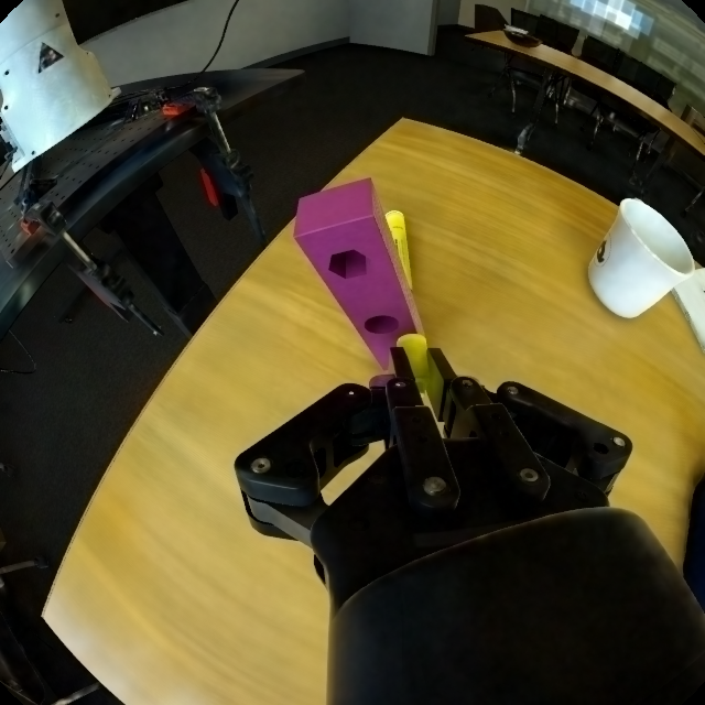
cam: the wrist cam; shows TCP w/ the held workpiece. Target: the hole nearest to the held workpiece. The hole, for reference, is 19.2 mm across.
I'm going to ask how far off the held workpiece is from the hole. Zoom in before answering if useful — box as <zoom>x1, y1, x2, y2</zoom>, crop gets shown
<zoom>310, 270, 480, 440</zoom>
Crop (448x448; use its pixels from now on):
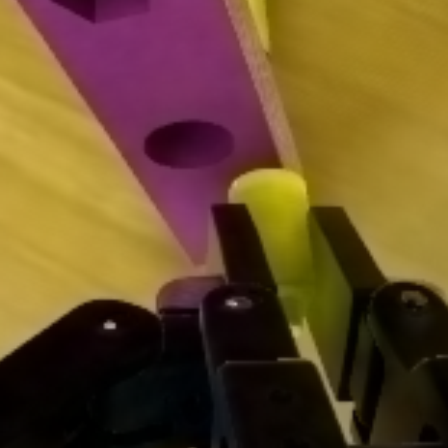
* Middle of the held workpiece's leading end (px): [267, 188]
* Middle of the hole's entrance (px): [189, 145]
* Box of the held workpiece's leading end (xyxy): [228, 167, 305, 208]
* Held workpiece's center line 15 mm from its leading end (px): [272, 253]
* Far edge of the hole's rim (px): [192, 168]
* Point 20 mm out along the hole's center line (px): [194, 233]
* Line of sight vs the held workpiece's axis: 59°
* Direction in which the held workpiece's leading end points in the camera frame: [0.01, -0.87, 0.49]
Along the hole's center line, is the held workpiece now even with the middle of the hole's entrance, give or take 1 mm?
No
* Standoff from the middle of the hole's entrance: 8.7 mm
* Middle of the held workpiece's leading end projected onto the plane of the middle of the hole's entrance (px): [263, 152]
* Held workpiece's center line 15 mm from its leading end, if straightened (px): [273, 255]
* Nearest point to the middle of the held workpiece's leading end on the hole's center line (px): [191, 182]
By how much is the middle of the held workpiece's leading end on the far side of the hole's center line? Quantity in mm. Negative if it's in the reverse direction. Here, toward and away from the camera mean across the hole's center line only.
5.0
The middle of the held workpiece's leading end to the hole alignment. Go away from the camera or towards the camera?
Towards
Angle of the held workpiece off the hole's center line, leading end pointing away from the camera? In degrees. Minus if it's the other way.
3
